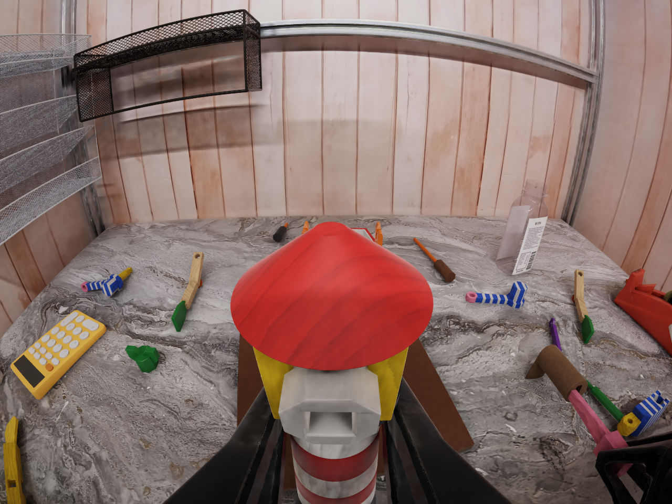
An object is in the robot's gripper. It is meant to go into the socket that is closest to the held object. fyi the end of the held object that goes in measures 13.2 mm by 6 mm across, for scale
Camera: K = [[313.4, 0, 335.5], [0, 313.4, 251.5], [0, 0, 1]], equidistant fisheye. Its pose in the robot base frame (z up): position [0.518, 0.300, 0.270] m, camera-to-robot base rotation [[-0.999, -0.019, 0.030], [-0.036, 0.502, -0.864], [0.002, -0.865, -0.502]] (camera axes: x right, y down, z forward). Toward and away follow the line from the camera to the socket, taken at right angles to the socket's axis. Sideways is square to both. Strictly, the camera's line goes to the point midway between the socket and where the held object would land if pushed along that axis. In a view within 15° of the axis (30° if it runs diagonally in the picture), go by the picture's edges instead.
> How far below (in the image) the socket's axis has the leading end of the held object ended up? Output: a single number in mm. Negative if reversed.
+4.7
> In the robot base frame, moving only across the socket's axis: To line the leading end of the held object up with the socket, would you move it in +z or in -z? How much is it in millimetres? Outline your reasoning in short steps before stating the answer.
Move down in the image ≈ -4.7 mm, along [0.66, 0.15, -0.74]
Move away from the camera ≈ 4.8 mm, along [-0.76, 0.13, -0.64]
z: -4.7 × -0.74 + 4.8 × -0.64 = 0.4 mm
Answer: +z, 0.4 mm
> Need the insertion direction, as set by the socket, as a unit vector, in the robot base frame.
[0.00, -0.98, -0.20]
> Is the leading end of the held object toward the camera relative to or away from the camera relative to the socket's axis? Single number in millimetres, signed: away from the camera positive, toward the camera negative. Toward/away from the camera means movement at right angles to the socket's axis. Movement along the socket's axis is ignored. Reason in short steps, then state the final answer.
Leading end at (571, 393), socket at (576, 391)
Gap along the axis ≈ 0.3 mm
Pushed straight in, it lands at (571, 393)
Its miss has a component of 2.4 px toward the camera
Scale that way ≈ 0.51 px/mm
Offset = 2.4 / 0.51 = 4.7 mm
Answer: -4.7
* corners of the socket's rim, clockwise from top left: (577, 386), (582, 384), (576, 396), (571, 398)
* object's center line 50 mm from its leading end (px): (599, 432)
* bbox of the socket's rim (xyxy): [571, 384, 582, 398]
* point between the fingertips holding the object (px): (609, 455)
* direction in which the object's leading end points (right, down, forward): [0.06, -0.30, 0.95]
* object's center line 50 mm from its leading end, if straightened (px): (599, 432)
